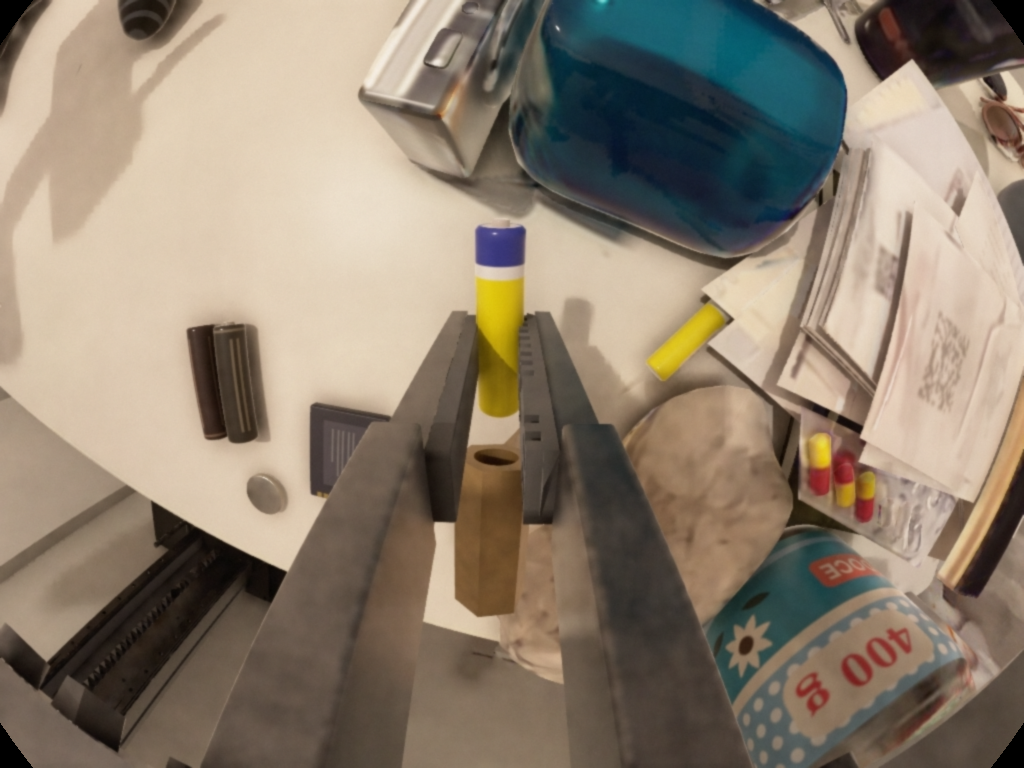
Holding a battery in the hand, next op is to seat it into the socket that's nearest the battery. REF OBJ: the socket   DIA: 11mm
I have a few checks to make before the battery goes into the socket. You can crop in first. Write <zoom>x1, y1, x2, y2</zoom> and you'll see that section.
<zoom>350, 180, 650, 480</zoom>
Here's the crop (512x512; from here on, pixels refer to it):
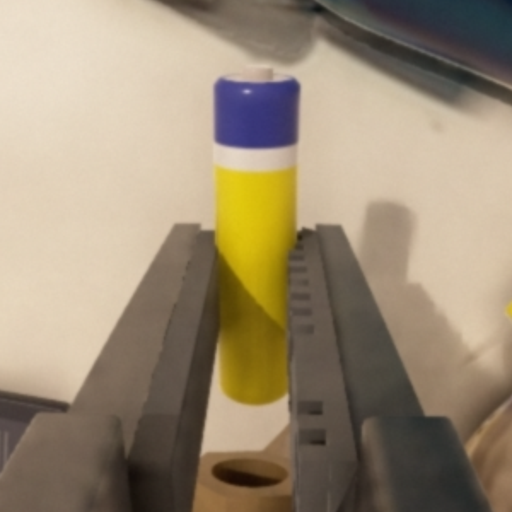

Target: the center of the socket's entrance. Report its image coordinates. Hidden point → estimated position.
[249, 472]

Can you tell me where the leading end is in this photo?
[255, 389]

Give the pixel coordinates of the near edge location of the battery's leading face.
[254, 410]

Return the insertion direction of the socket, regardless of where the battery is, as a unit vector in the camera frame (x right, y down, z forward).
[-0.06, 0.98, 0.21]

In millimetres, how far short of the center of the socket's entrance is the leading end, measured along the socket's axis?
11.7 mm

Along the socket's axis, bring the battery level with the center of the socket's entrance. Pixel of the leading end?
[251, 466]

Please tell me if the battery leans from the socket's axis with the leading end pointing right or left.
Right

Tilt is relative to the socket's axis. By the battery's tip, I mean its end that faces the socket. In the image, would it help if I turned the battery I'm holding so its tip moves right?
No

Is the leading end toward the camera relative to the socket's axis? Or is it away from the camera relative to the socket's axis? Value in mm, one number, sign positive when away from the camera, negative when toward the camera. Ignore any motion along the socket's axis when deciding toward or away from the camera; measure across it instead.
2.2

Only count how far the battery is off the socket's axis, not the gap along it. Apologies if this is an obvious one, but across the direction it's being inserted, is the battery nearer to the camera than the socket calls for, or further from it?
further

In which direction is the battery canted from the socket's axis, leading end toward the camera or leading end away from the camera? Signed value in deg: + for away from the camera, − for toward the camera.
17

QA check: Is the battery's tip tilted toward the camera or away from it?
The tip is tilted 17° away from the camera.
